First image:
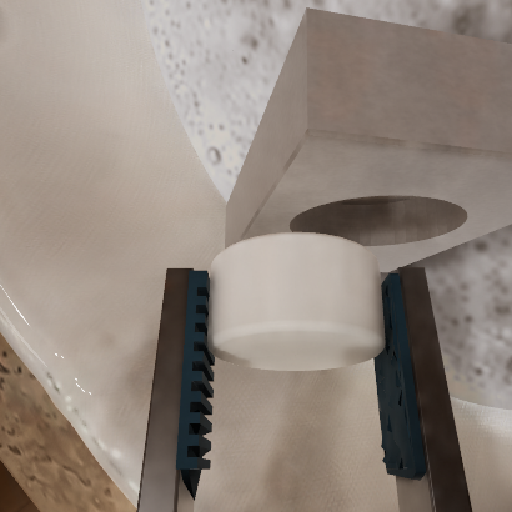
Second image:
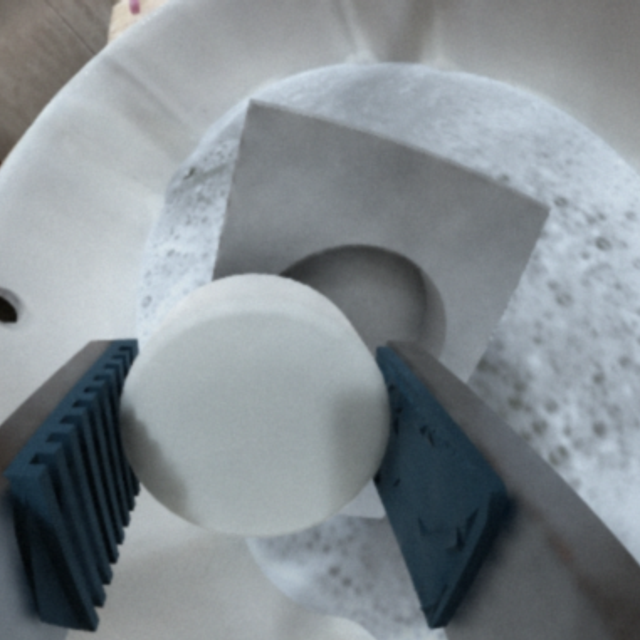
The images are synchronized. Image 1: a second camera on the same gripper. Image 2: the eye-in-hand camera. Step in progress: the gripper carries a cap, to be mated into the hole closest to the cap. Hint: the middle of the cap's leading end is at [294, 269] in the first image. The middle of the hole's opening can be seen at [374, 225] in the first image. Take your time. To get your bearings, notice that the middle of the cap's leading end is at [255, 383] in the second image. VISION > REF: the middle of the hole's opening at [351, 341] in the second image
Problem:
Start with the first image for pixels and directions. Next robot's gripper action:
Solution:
Tilt the cap's rear end 13 deg away from the viewer, pivoting on its leading end. Shift the cap 20 mm to the right. Then slide it straight in.
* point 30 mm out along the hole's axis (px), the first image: [380, 350]
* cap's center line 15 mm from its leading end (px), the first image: [295, 328]
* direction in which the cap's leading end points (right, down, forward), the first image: [0.01, -0.90, 0.43]
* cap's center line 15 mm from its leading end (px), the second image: [255, 420]
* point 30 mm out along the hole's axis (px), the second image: [386, 442]
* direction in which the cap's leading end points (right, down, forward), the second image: [0.00, -0.43, 0.90]
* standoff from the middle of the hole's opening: 11 mm
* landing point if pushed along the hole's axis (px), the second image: [255, 352]
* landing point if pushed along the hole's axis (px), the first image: [293, 228]
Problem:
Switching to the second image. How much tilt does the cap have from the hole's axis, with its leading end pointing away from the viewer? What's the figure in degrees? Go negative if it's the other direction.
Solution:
12
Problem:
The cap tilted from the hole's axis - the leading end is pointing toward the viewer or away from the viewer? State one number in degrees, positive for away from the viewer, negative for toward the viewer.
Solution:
12
